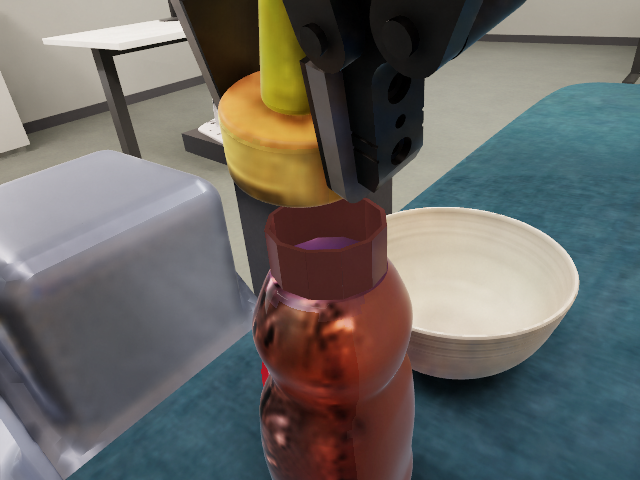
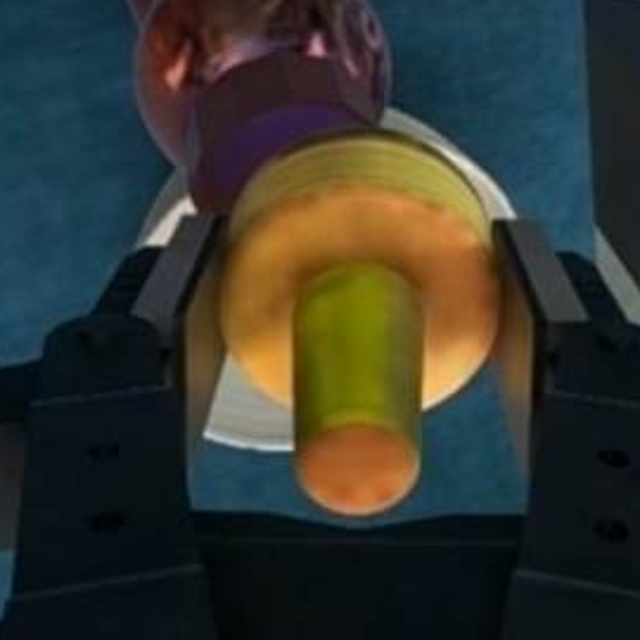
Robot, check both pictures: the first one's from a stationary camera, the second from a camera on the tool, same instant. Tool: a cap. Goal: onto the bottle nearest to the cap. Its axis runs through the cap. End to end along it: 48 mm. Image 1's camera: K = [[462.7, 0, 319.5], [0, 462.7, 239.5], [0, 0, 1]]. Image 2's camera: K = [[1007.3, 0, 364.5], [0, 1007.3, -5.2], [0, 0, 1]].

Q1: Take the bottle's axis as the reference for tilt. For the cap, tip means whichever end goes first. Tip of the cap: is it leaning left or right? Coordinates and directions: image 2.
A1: Right.

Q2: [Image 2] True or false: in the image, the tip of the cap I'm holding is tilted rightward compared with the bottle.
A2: True

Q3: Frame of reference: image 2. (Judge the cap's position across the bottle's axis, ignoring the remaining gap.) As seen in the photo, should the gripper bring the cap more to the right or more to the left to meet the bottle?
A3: It should bring it more to the left.

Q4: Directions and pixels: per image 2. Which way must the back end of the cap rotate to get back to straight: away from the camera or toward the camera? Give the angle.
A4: Away from the camera, 11°
